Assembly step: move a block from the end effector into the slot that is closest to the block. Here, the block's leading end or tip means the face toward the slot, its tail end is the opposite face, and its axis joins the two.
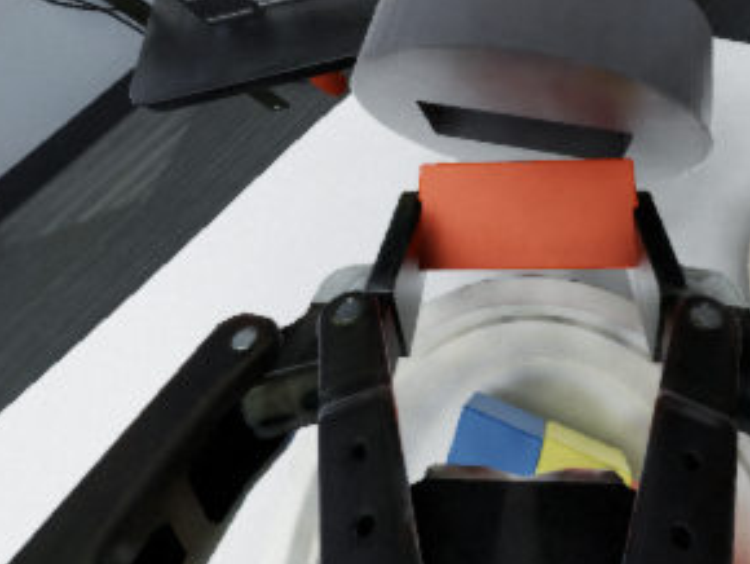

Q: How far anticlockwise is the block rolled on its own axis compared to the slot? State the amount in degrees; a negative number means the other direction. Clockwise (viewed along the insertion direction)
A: -1
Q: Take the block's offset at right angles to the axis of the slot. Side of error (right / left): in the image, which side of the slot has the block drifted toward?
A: Right
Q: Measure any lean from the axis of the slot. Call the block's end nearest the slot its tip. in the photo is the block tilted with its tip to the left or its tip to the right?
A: left
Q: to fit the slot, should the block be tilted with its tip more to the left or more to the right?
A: right
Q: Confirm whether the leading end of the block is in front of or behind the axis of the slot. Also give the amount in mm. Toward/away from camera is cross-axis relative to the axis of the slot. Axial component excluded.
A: Hard to tell from this view: somewhere between 2.0 mm in front and 9.0 mm behind. I'd look again from closer, or from another side.
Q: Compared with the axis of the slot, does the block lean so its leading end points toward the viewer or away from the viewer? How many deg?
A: 8 degrees toward
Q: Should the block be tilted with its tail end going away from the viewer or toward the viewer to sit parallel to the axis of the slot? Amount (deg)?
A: 8 degrees toward
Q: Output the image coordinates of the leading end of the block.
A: (526,166)
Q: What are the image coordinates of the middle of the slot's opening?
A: (523,134)
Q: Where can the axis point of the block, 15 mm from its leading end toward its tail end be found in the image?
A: (527,218)
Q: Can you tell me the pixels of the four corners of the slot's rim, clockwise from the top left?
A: (414,100), (634,133), (620,164), (436,134)
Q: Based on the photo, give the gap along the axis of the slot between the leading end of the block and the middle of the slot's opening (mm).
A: 9.1
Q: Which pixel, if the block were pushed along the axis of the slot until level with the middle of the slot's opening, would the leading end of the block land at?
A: (531,137)
